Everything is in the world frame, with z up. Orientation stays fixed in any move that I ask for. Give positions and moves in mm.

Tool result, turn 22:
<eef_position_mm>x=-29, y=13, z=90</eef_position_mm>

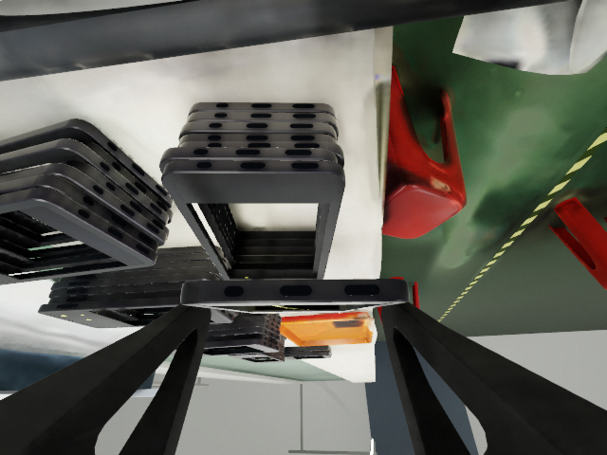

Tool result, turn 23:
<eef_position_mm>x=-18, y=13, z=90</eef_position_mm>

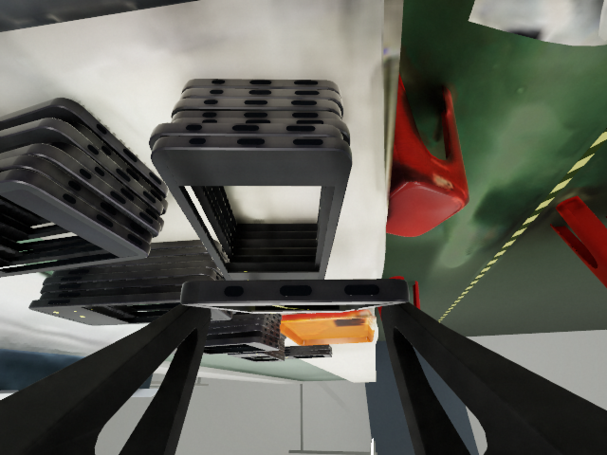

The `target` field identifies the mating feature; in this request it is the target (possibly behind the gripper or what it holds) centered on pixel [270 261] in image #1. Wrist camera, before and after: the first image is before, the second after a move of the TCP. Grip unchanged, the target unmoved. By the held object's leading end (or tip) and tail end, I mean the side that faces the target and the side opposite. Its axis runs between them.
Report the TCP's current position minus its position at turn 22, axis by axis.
x=11, y=0, z=0

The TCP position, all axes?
x=-18, y=13, z=90

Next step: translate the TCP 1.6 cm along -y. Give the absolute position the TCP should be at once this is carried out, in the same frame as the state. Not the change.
x=-18, y=-3, z=90
